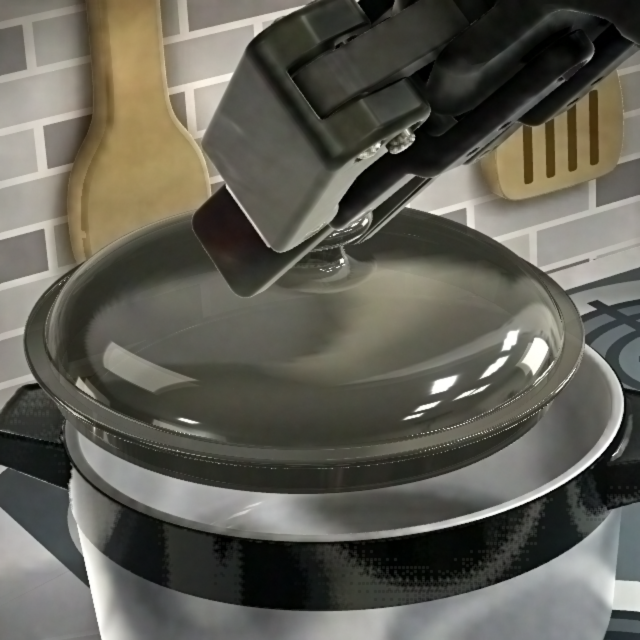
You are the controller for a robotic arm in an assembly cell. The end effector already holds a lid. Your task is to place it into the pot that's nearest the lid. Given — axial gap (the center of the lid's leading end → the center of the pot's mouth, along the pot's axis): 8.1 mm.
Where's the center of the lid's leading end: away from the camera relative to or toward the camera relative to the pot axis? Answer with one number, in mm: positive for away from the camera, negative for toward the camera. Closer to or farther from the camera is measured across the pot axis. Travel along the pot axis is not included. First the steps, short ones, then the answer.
Leading end at [304, 367], pot at [343, 403]
Gap along the axis ≈ 8.1 mm
Pushed straight in, it lands at [306, 400]
Its miss has a component of 5.7 px away from the camera
Scale that way ≈ 1.96 px/mm
Offset = 5.7 / 1.96 = 2.9 mm
Answer: 2.9
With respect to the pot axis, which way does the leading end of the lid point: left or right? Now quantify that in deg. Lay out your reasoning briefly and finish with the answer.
Leading end at [304, 367]
20 mm back along its center line: [304, 285]
If it were straight, that would be at [298, 284]
The difference has a component of 5.1 px right
At about 4.59 px/mm, that's 5.1 / 4.59 = 1.1 mm
Its back end leans asin(1.1 / 20) = 3° that way, so its leading end points left
Answer: Left, 3°
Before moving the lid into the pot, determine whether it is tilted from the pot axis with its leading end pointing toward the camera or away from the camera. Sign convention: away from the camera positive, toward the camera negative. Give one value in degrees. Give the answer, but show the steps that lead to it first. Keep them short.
If it were straight, the lid would be seen about 65° from end-on
It's seen about 62° from end-on
Its back end leans 65 - 62 = 3° toward the camera, so its leading end points away from the camera
Answer: 3
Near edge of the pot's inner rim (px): [353, 532]
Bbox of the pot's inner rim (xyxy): [77, 297, 609, 532]
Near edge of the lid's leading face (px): [310, 496]
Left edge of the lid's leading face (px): [49, 370]
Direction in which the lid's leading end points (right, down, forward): [0.00, 0.90, 0.45]
